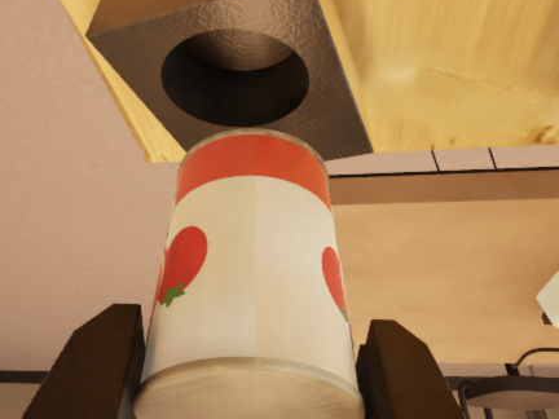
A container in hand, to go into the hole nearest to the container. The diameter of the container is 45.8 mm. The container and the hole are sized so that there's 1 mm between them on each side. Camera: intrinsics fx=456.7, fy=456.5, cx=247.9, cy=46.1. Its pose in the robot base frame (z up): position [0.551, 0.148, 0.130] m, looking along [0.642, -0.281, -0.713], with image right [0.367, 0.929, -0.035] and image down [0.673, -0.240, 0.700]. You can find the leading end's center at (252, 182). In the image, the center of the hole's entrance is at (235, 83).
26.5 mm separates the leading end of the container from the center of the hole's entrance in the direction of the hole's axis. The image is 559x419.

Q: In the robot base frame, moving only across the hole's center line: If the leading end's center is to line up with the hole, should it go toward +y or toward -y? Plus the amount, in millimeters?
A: 0.7 mm -y

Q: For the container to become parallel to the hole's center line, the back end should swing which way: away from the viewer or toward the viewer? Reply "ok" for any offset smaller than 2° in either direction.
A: Away

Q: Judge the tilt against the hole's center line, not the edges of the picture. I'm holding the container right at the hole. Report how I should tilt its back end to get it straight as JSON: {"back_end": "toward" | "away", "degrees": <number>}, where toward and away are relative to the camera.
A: {"back_end": "away", "degrees": 11}

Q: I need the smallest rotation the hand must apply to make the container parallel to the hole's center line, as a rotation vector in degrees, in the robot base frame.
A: [5, 10, 0]

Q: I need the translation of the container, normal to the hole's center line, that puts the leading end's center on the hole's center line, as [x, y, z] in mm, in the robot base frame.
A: [-16.2, -0.7, 0.0]

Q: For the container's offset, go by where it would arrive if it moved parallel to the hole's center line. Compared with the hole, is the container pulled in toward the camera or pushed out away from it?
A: Pushed out

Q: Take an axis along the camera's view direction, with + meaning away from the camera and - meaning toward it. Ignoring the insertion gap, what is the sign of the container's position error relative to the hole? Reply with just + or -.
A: +

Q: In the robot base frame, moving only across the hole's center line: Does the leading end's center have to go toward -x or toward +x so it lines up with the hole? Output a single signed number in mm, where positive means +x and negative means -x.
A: -16.2
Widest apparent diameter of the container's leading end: 151 px
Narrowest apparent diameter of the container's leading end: 101 px
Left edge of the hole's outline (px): (161, 79)
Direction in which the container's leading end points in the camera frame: [0.02, -0.56, 0.83]
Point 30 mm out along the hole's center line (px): (228, 165)
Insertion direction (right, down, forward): [0.04, -0.70, 0.71]
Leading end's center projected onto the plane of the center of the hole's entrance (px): (254, 112)
